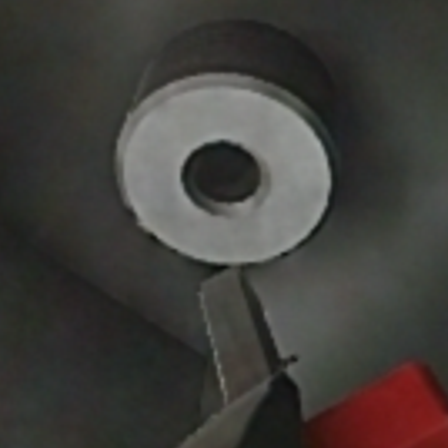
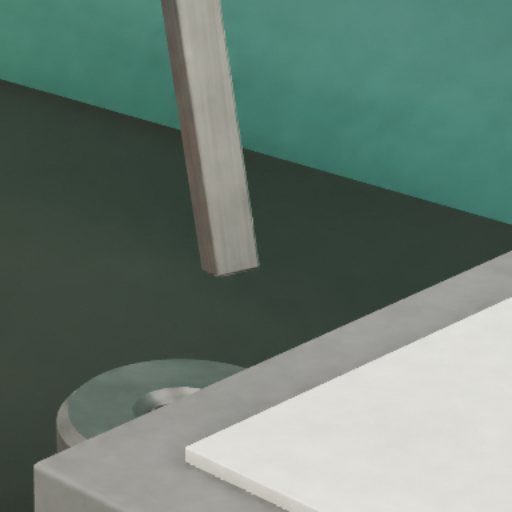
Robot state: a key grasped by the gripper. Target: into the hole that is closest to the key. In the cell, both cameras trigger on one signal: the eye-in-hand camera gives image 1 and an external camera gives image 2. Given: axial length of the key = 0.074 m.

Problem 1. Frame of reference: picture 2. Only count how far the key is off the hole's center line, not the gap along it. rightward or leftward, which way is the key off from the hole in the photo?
rightward
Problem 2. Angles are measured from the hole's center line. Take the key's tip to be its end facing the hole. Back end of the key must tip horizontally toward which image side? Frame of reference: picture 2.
Right
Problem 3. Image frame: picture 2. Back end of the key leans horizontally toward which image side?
Left
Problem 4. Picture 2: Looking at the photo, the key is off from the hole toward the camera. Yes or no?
No
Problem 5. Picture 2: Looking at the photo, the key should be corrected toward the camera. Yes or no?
Yes
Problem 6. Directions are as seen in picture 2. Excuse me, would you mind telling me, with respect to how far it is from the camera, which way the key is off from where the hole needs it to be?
Too far from the camera
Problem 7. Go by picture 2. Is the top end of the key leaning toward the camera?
No
